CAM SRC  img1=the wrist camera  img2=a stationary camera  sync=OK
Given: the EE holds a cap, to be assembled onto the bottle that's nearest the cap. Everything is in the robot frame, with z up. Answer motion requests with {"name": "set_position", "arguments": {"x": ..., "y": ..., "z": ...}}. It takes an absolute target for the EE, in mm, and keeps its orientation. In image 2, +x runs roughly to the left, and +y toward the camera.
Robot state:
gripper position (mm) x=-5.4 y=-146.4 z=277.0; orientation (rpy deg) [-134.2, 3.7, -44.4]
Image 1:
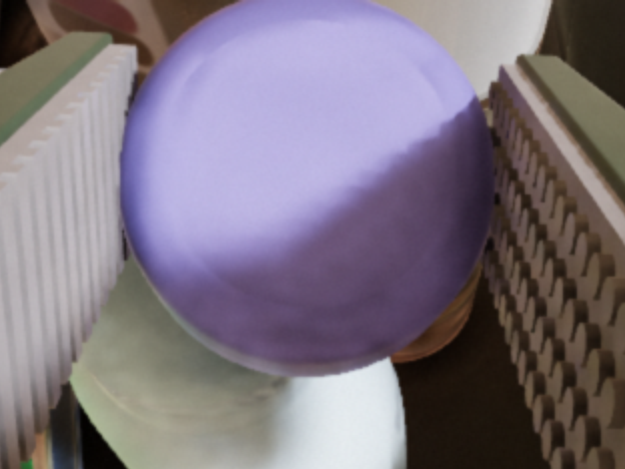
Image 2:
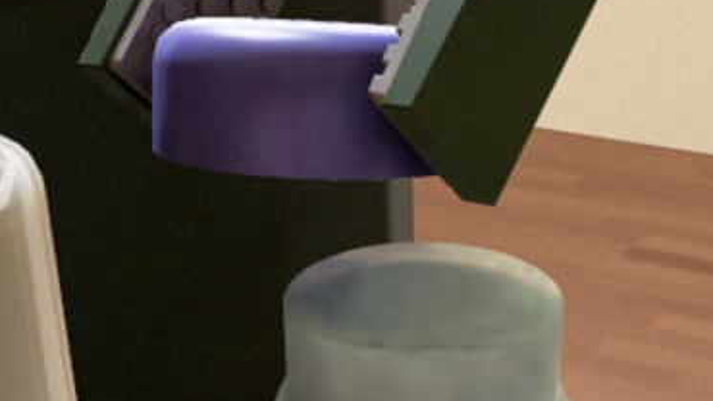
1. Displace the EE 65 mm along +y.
{"name": "set_position", "arguments": {"x": -5.4, "y": -81.4, "z": 277.0}}
